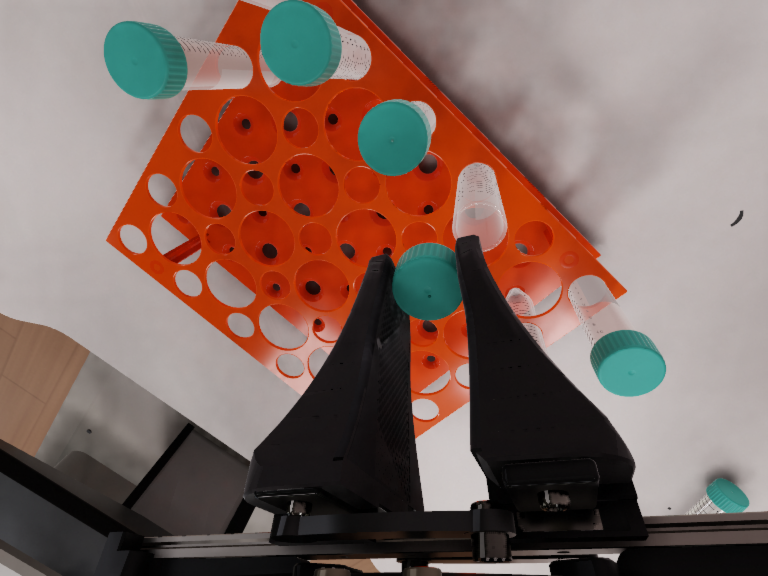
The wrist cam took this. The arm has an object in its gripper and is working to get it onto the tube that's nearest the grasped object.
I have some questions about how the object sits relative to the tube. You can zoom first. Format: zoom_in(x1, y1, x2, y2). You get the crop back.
zoom_in(330, 140, 550, 360)
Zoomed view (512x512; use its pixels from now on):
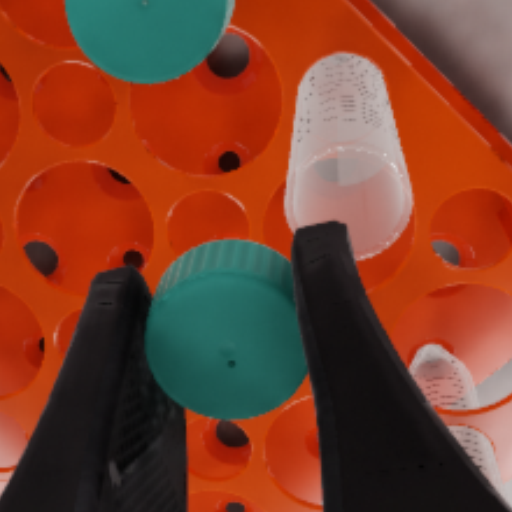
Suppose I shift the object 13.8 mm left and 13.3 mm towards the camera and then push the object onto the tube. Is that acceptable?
Not yet. That move goes the wrong way. Shift the object 13.8 mm right and 13.3 mm towards the camera. Then push it straight on.
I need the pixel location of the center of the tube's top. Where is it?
(347,203)
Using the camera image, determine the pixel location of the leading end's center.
(232,314)
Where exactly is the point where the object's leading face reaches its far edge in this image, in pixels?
(228,385)
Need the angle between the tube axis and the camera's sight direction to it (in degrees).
18
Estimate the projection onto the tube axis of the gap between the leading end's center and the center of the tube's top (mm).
9.4
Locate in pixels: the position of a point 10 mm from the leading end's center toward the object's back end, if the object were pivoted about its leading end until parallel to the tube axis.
(226,346)
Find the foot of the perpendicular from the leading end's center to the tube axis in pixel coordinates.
(349,225)
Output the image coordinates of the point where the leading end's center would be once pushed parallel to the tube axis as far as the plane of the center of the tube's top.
(238,287)
